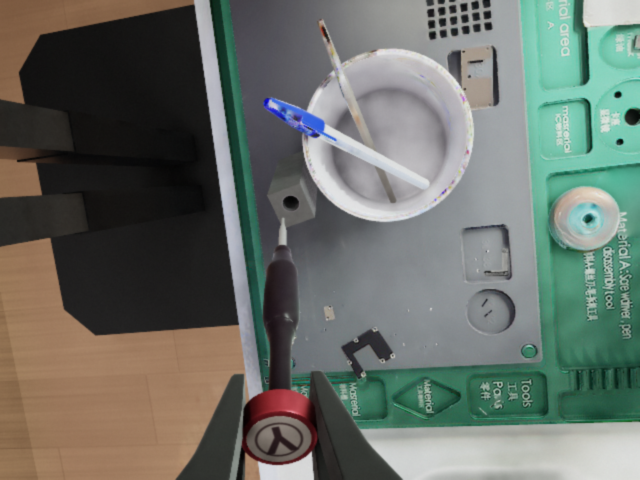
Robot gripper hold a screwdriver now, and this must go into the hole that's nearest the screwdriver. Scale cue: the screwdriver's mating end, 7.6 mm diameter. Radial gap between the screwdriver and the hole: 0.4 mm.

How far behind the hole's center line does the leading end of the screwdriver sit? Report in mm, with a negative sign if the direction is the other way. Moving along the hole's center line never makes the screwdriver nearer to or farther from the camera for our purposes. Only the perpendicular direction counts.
3.6

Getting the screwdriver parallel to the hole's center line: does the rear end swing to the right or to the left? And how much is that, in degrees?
left, 5°

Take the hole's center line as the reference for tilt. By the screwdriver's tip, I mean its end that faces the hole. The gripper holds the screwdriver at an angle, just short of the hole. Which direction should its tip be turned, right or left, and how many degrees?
Right, 5 degrees

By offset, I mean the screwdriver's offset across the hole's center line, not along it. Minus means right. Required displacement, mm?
-2.3 mm

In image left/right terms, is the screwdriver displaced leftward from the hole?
Yes

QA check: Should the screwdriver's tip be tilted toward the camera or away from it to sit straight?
The tip should be tilted 2° toward the camera.

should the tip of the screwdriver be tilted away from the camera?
no

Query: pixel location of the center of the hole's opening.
(290, 203)

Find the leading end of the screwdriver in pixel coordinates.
(283, 218)

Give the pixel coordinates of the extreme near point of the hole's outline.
(292, 195)

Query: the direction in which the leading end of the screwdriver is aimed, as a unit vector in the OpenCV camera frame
[-0.06, -0.45, 0.89]

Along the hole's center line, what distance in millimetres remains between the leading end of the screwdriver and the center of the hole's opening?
11.0 mm

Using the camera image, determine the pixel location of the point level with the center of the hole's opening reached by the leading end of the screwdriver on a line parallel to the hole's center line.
(285, 208)
